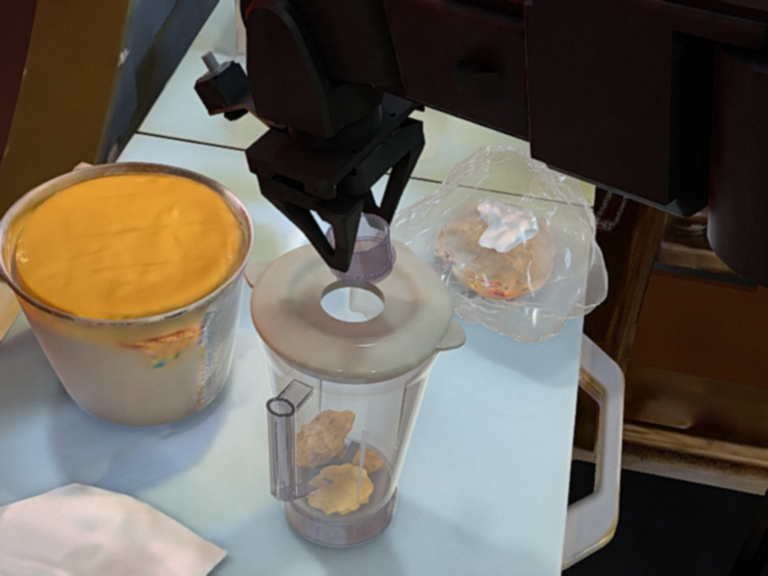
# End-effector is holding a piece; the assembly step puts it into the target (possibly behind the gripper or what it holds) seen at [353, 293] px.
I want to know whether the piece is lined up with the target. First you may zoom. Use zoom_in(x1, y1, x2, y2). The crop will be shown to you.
zoom_in(210, 160, 460, 410)
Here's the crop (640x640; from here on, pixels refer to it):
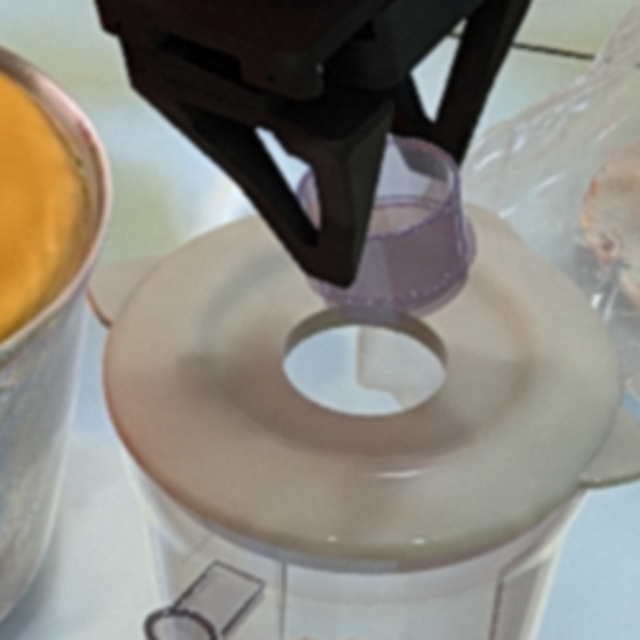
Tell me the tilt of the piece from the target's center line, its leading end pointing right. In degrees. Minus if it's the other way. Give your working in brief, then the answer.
Leading end at (393, 276)
20 mm back along its center line: (382, 215)
If it were straight, that would be at (397, 216)
The difference has a component of 15.3 px left
At about 3.9 px/mm, that's 15.3 / 3.9 = 3.9 mm
Its rear end leans asin(3.9 / 20) = 11° that way, so its leading end points right
Final answer: 11
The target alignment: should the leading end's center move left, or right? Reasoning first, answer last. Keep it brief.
Leading end at (393, 276), target at (366, 340)
Gap along the axis ≈ 21.8 mm
Pushed straight in, it lands at (388, 338)
Its miss has a component of 21.3 px right
Scale that way ≈ 3.77 px/mm
Offset = 21.3 / 3.77 = 5.6 mm
Final answer: Left
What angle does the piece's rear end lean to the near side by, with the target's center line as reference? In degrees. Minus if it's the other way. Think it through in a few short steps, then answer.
Leading end at (393, 276)
20 mm back along its center line: (382, 215)
If it were straight, that would be at (397, 216)
The difference has a component of 0.9 px to the far side
At about 2.44 px/mm, that's 0.9 / 2.44 = 0.4 mm
Its rear end leans asin(0.4 / 20) = 1° that way, so its leading end points to the near side
Final answer: -1
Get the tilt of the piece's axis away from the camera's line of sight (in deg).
52°
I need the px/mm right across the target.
3.8
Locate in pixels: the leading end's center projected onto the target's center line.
(371, 277)
